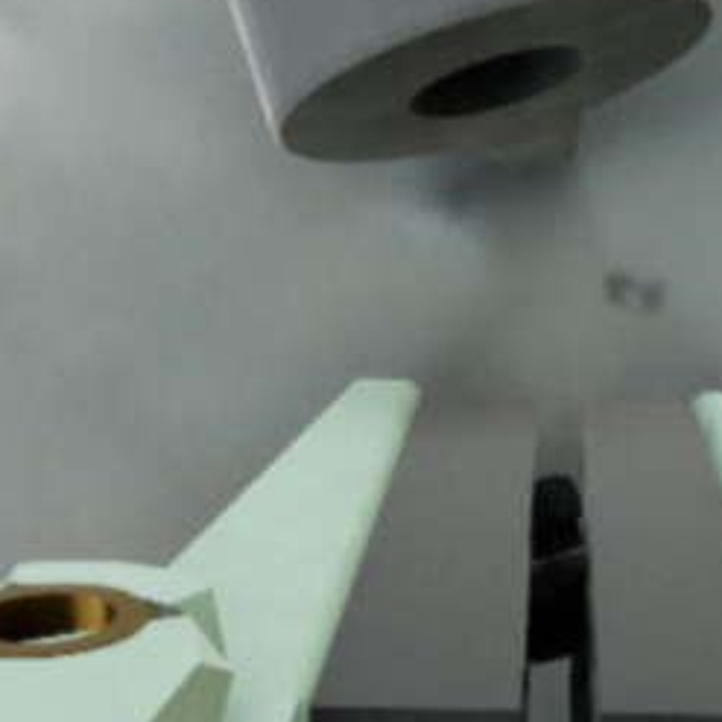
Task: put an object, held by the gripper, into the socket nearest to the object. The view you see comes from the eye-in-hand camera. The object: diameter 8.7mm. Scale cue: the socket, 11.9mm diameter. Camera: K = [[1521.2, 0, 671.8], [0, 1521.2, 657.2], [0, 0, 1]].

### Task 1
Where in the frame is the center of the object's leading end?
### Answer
(533, 481)

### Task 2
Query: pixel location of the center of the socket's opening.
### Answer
(498, 83)

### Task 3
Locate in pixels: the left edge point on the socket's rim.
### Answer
(409, 109)

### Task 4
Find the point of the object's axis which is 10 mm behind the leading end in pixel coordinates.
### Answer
(579, 626)

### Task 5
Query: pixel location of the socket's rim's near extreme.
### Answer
(493, 57)

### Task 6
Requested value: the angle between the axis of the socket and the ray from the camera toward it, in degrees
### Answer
75

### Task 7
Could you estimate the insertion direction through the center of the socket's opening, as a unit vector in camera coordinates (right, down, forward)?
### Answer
[-0.28, -0.95, -0.12]

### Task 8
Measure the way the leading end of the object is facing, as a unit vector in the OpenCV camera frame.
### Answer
[-0.30, -0.95, -0.09]

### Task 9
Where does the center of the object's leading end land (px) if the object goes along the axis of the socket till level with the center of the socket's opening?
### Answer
(416, 98)

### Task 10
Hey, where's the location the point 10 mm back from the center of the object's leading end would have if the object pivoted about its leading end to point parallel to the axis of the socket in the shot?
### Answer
(578, 626)

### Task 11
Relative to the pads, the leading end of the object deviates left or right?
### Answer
Left

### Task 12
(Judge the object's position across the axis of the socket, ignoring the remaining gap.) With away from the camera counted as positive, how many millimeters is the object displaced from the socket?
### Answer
-2 mm

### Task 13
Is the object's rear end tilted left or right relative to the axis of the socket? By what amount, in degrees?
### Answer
1° right

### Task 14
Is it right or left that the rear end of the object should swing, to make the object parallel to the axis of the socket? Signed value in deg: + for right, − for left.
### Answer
-1
